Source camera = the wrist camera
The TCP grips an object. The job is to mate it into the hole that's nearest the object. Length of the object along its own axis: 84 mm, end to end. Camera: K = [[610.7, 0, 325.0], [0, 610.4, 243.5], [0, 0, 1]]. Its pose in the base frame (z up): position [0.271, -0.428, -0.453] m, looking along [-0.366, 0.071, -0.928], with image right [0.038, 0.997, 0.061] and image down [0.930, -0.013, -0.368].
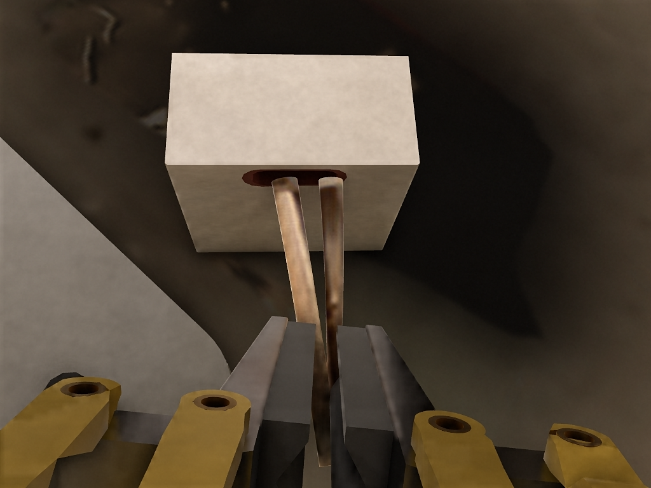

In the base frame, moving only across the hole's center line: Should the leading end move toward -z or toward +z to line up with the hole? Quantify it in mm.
3 mm -z

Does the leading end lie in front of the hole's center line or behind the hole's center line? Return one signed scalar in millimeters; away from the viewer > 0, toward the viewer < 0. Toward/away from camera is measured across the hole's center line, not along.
-3

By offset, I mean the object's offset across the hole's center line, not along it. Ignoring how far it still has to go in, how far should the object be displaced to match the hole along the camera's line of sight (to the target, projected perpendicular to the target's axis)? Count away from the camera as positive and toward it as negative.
+3 mm

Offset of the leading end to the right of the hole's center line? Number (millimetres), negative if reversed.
4

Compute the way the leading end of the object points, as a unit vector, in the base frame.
[-1.00, -0.06, -0.04]

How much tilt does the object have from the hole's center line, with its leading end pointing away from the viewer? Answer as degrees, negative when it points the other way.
2.0

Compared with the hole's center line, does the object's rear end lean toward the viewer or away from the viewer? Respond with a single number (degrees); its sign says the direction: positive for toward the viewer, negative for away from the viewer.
2.0

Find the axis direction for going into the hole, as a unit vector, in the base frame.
[-1.00, 0.00, 0.00]

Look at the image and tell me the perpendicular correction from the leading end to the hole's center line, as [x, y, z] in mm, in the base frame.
[0.0, -3.7, -2.8]
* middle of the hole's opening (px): [294, 178]
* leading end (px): [306, 178]
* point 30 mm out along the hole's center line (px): [296, 268]
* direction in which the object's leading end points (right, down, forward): [-0.10, -0.91, 0.40]
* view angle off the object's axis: 60.4°
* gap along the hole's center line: 2 mm
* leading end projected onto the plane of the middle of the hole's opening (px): [306, 173]
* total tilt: 4.3°
